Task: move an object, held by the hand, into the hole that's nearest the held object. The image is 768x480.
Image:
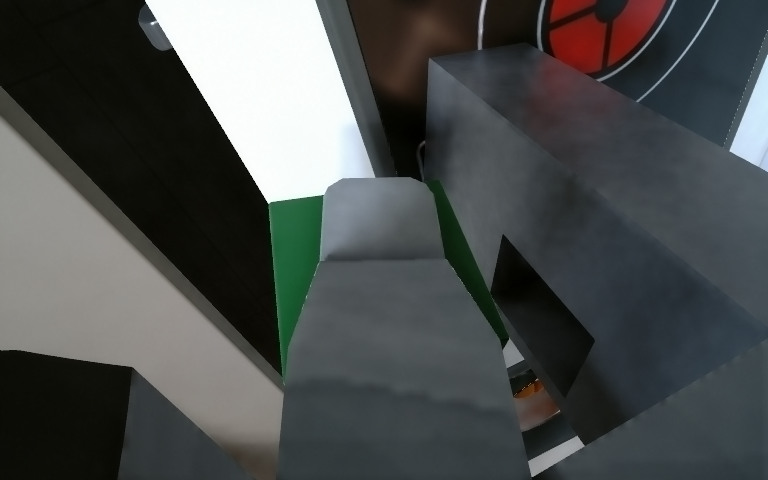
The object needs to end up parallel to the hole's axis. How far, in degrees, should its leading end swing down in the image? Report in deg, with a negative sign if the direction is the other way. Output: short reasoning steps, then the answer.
Leading end at (459, 284)
30 mm back along its center line: (318, 309)
If it were straight, that would be at (322, 326)
The difference has a component of 17.4 px up in the image
At about 5.04 px/mm, that's 17.4 / 5.04 = 3.5 mm
Its rear end leans asin(3.5 / 30) = 7° that way, so its leading end points down in the image
=> -7
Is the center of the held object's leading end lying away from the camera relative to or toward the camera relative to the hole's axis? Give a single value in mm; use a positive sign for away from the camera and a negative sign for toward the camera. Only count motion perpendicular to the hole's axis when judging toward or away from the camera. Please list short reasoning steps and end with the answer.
Leading end at (459, 284), hole at (532, 312)
Gap along the axis ≈ 27.8 mm
Pushed straight in, it lands at (568, 251)
Its miss has a component of 55.4 px toward the camera
Scale that way ≈ 2.19 px/mm
Offset = 55.4 / 2.19 = 25.3 mm
=> -25.3
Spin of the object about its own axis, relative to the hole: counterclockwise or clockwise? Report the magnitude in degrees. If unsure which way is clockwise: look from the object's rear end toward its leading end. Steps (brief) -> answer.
Across its leading end, its midline runs from (432, 218) to (493, 370)
Matched to the hole, that would run from (431, 227) to (496, 361)
So it's rolled about 9° clockwise
=> 9 degrees clockwise
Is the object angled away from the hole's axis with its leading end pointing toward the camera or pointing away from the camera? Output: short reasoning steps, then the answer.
If it were straight, the object would be seen about 69° from end-on
It's seen about 72° from end-on
Its rear end leans 72 - 69 = 3° away from the camera, so its leading end points toward the camera
=> Toward
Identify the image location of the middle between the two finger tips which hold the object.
(374, 264)
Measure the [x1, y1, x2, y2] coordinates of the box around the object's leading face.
[426, 178, 511, 394]
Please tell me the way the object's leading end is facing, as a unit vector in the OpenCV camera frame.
[0.97, -0.15, 0.17]
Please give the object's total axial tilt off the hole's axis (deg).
7
